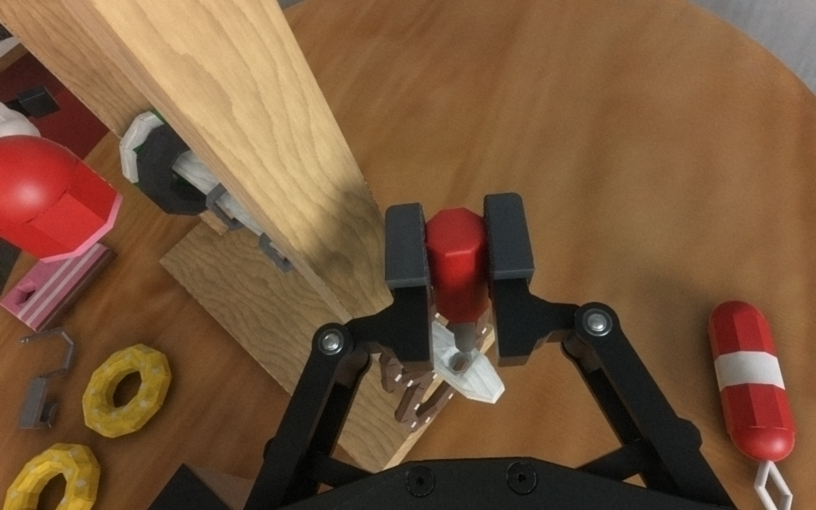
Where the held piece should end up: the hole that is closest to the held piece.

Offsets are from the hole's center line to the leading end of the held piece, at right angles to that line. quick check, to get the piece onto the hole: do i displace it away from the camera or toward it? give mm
away from the camera, 4.7 mm
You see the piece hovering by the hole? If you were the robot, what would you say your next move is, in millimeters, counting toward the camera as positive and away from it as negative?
-4.7 mm
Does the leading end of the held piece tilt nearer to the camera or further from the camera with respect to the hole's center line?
Nearer
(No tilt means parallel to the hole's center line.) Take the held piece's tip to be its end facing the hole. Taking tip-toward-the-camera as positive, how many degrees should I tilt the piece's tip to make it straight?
-3 degrees
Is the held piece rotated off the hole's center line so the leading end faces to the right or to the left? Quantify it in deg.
Left, 7 deg
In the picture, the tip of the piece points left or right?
left
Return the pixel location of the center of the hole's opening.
(457, 359)
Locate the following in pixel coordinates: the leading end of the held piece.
(466, 348)
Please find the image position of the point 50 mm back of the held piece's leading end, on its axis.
(456, 246)
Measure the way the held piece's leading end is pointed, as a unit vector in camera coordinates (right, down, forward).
[0.14, 0.60, 0.79]
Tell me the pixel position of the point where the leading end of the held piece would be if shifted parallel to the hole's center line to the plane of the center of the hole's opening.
(473, 367)
